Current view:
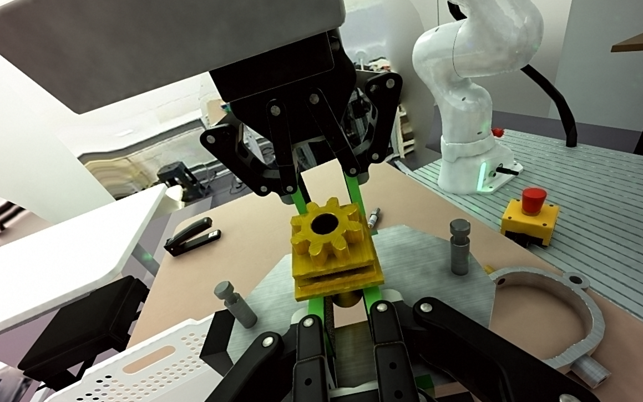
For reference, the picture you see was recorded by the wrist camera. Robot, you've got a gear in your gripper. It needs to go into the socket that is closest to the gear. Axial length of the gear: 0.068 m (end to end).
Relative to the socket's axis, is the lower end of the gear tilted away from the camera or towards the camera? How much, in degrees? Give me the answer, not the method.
Away, 12°
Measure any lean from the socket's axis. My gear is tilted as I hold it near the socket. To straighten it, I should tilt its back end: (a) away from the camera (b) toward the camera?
a
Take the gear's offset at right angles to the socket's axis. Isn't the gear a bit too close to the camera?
No
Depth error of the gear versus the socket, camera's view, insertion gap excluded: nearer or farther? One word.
farther
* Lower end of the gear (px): (346, 291)
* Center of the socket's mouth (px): (351, 296)
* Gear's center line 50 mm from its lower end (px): (331, 246)
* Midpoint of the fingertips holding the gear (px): (343, 278)
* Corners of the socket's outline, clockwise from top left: (322, 280), (372, 268), (386, 315), (325, 329)
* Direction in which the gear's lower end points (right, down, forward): [0.18, 0.68, 0.71]
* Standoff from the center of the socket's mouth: 0.3 cm
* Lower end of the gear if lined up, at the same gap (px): (350, 293)
